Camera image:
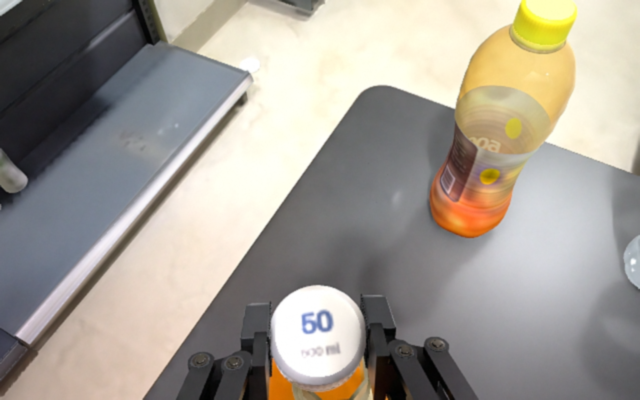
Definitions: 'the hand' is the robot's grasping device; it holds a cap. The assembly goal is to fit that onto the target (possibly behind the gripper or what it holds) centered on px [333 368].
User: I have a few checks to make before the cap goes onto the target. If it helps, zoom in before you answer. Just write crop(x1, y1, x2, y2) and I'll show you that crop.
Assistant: crop(230, 200, 430, 400)
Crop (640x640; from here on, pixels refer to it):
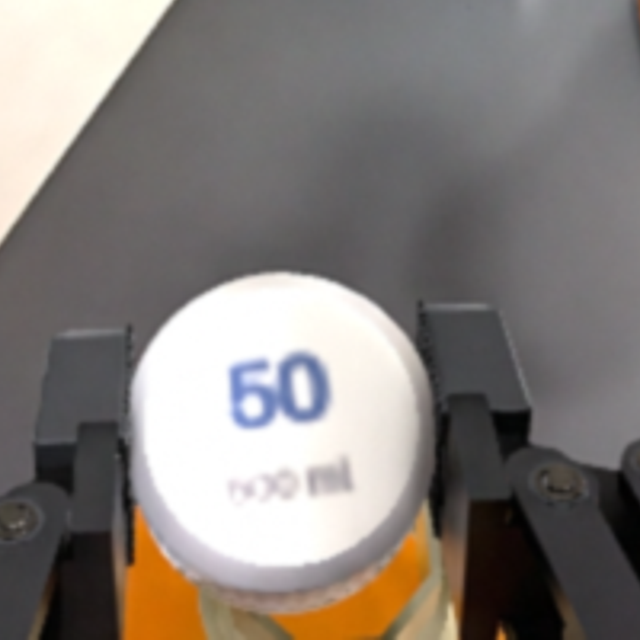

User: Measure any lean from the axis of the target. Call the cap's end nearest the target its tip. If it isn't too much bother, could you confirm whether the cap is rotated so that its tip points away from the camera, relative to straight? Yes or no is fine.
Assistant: Yes

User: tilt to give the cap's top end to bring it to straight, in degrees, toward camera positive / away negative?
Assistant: -7°

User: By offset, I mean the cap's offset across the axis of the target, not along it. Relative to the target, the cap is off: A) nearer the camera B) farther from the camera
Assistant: B

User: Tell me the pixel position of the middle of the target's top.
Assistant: [332, 540]

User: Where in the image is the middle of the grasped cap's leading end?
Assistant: [280, 460]

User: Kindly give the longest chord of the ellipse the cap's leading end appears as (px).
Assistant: 297 px

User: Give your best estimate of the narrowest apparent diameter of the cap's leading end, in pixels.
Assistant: 288 px

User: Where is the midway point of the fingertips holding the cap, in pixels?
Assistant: [275, 363]

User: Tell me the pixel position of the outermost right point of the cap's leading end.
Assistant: [424, 456]

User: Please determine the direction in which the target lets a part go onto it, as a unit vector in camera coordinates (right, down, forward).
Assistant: [0.02, 0.55, 0.83]

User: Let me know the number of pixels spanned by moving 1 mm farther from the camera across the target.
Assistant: 8.8

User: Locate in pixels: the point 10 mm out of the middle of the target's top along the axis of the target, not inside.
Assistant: [332, 515]

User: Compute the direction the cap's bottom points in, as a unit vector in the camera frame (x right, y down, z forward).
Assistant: [-0.01, 0.44, 0.90]

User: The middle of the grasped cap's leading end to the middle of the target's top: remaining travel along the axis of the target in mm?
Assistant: Can't tell exactly when looking along the axis: about 0 to 18 mm. A side view would help.

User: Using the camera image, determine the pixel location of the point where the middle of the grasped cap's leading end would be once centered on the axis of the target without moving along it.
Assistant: [332, 511]

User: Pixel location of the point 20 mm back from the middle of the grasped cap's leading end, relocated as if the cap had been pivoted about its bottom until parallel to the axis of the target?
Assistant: [275, 398]

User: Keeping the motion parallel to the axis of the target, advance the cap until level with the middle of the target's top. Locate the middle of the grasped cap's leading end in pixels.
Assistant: [282, 491]
